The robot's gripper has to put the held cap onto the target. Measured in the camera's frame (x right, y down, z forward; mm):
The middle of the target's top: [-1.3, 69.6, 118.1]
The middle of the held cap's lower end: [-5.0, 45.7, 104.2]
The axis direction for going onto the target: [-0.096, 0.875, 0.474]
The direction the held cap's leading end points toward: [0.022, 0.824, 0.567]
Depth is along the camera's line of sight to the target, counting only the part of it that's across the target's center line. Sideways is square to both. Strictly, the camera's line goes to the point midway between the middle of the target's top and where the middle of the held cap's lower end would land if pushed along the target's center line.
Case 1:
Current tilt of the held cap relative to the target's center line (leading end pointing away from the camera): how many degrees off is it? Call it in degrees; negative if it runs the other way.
7
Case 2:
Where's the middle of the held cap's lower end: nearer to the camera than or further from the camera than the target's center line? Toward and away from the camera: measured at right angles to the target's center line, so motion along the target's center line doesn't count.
Nearer
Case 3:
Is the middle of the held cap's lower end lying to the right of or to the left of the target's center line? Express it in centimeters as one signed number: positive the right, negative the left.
-0.6
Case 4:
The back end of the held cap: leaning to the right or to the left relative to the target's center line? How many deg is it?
Left, 6°
